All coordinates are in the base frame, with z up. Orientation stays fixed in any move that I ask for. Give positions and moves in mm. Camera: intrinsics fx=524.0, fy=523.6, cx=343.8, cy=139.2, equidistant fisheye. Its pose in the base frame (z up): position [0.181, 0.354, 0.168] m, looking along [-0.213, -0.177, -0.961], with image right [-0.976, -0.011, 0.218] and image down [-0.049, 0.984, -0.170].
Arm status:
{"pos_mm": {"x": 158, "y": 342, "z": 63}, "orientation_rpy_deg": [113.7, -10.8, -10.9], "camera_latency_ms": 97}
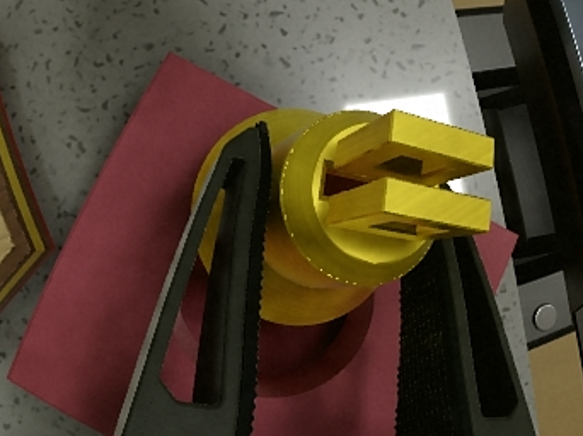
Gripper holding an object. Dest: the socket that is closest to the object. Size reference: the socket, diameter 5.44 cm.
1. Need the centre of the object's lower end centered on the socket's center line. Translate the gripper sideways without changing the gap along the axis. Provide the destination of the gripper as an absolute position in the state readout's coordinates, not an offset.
{"x": 164, "y": 364, "z": 63}

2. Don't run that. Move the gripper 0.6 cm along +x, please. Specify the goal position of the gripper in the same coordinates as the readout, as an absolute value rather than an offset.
{"x": 164, "y": 342, "z": 63}
